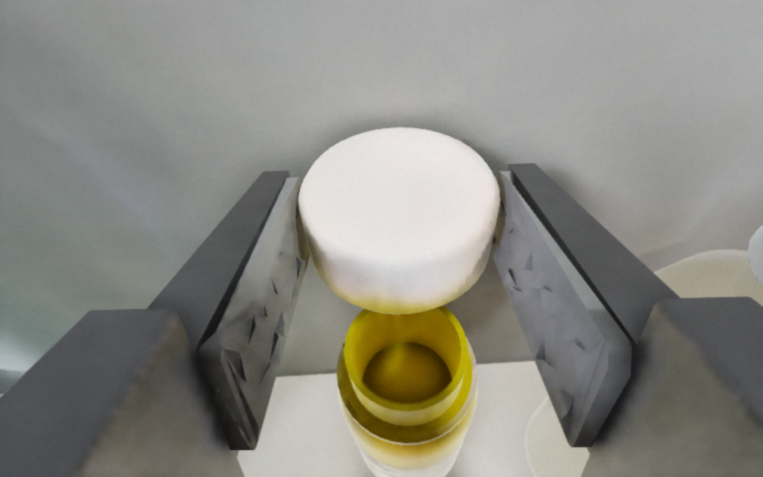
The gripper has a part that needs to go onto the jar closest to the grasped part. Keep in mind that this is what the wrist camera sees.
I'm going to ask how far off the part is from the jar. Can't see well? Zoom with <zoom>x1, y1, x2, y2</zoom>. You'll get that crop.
<zoom>250, 57, 670, 477</zoom>
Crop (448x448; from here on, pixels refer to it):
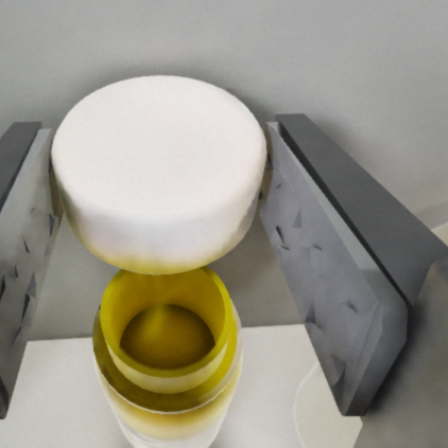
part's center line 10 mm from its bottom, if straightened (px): [156, 154]
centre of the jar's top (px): [165, 308]
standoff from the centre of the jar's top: 23.7 mm
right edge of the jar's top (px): [232, 306]
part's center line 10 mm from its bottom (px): [157, 152]
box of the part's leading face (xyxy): [64, 135, 254, 278]
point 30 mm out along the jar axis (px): [161, 220]
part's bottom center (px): [158, 196]
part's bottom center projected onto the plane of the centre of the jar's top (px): [162, 266]
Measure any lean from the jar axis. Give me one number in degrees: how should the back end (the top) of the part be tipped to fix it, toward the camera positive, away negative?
+2°
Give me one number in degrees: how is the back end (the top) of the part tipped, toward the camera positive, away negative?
-2°
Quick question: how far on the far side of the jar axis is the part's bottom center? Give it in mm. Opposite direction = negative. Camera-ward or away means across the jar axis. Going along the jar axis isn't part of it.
9.4
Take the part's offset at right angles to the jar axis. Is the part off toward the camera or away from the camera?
away from the camera
